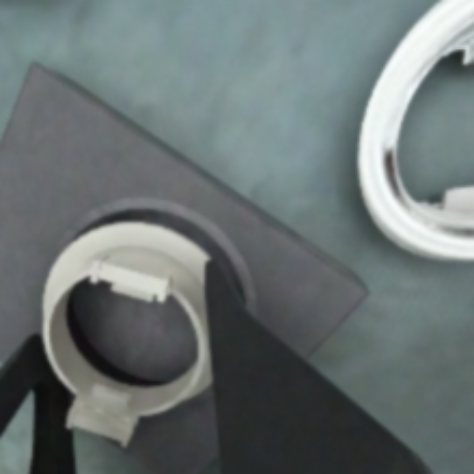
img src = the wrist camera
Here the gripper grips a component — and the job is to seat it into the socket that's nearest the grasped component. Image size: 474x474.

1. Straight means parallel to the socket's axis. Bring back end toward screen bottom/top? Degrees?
Toward screen top, 3°
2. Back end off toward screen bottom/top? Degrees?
Toward screen bottom, 3°
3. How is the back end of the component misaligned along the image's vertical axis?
Tilted down
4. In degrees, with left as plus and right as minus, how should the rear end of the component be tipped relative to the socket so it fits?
+4°
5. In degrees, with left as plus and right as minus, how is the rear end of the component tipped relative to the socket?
-4°
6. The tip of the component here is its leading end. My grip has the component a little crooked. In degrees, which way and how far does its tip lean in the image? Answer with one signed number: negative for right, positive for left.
4°
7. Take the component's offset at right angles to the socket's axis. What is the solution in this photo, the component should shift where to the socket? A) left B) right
B
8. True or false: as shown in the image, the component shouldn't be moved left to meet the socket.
True
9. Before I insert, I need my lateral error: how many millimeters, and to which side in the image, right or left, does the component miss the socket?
1 mm, left
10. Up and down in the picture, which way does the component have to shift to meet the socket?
Up
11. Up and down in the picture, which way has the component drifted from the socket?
Down
